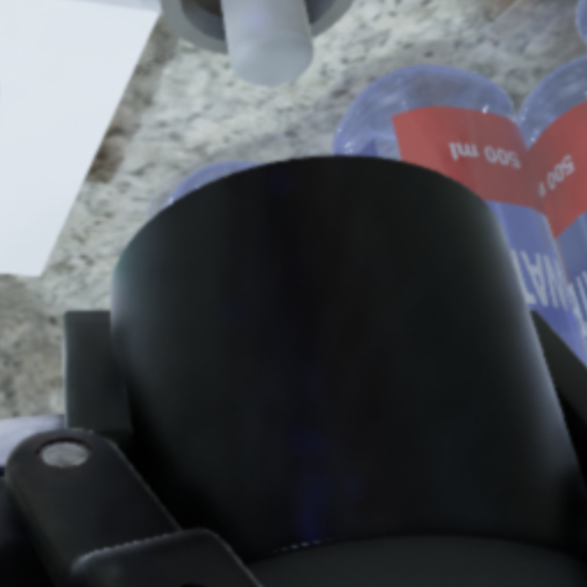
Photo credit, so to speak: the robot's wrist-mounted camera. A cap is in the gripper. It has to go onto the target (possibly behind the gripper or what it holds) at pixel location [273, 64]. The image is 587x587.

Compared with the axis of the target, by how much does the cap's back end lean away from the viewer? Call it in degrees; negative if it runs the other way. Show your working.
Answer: If it were straight, the cap would be seen about 62° from end-on
It's seen about 55° from end-on
Its back end leans 62 - 55 = 7° toward the viewer, so its leading end points away from the viewer
=> -7
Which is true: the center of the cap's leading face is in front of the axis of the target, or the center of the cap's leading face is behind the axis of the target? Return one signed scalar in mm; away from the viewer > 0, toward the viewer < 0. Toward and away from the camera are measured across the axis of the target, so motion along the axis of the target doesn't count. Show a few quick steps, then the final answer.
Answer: Leading end at (305, 286), target at (273, 64)
Gap along the axis ≈ 33.2 mm
Pushed straight on, it lands at (271, 86)
Its miss has a component of 20.8 px away from the viewer
Scale that way ≈ 4.24 px/mm
Offset = 20.8 / 4.24 = 4.9 mm
=> 4.9
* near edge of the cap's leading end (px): (282, 158)
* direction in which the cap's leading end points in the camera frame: [-0.04, -0.75, 0.66]
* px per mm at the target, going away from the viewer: 4.3
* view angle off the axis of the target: 52°
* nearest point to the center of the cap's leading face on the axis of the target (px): (309, 268)
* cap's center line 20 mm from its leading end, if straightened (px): (330, 431)
